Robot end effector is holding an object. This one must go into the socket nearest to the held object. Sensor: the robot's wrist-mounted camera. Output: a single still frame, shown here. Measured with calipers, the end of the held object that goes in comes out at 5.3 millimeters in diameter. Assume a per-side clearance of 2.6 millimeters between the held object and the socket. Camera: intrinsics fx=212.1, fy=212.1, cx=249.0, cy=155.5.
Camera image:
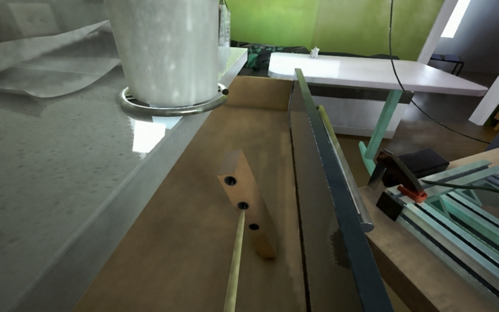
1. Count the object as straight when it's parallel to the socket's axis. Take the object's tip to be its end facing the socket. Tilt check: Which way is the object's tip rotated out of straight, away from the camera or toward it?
The tip is rotated 18° away from the camera.

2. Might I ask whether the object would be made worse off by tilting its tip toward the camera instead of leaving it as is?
No

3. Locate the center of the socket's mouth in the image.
[243, 205]

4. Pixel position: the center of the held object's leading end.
[243, 209]

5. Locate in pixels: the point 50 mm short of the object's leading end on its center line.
[238, 241]

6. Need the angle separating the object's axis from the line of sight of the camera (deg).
31 deg

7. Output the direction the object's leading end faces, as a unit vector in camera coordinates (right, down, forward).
[0.05, -0.29, 0.96]

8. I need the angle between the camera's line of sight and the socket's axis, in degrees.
48 deg

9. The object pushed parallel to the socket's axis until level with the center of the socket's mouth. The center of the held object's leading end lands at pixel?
[243, 207]
